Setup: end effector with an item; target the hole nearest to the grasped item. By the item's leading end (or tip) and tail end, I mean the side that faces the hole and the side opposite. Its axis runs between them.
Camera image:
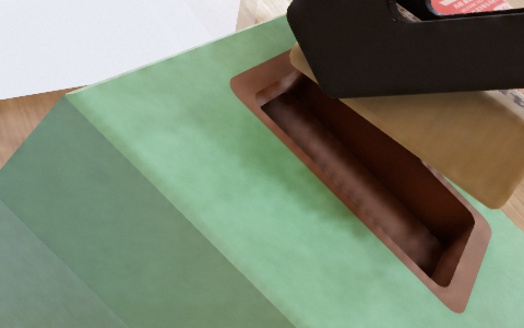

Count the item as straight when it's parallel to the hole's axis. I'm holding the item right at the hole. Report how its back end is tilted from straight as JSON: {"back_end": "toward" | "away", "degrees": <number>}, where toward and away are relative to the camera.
{"back_end": "away", "degrees": 8}
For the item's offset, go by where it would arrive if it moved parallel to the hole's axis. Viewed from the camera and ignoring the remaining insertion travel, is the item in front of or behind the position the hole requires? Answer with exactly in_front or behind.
behind
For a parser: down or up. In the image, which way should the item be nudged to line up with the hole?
down
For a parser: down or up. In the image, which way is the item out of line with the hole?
up
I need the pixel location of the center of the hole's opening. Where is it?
[375, 163]
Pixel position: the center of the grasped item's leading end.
[404, 124]
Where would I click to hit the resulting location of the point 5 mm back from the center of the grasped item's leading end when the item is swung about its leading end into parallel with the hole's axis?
[425, 103]
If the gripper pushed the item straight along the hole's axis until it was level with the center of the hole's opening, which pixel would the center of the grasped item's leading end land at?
[375, 152]
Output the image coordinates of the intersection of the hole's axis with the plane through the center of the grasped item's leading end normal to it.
[405, 134]
